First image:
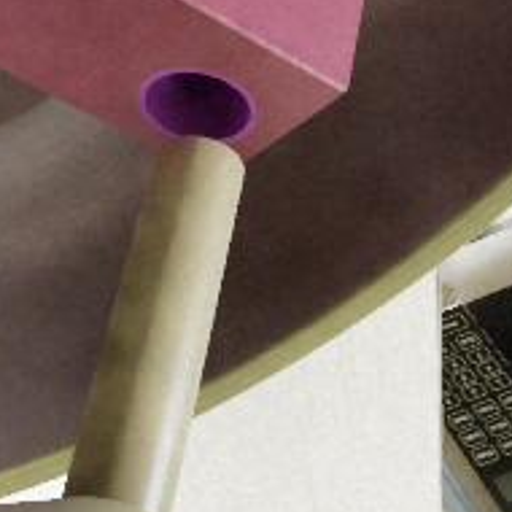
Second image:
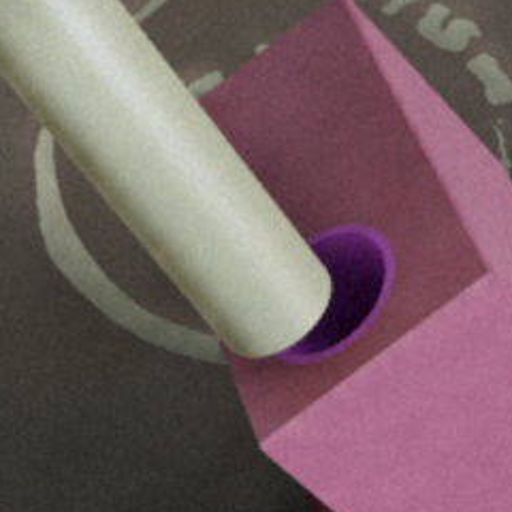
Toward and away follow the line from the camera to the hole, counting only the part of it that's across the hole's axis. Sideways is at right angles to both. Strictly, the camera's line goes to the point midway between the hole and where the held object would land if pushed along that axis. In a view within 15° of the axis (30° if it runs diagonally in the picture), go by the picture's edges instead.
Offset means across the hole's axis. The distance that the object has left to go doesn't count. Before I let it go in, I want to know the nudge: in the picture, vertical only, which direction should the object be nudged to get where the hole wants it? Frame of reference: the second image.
Up

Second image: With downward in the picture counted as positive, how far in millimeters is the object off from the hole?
+4 mm

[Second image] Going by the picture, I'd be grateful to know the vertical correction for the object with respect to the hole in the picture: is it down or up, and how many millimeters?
Up, 4 mm

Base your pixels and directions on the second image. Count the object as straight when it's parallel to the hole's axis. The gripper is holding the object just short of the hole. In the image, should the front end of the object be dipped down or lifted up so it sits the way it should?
up

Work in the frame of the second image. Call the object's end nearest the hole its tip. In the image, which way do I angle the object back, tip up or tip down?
Tip up

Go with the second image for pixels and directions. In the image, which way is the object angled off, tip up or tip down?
Tip down

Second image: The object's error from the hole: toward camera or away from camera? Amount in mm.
Toward camera, 2 mm.
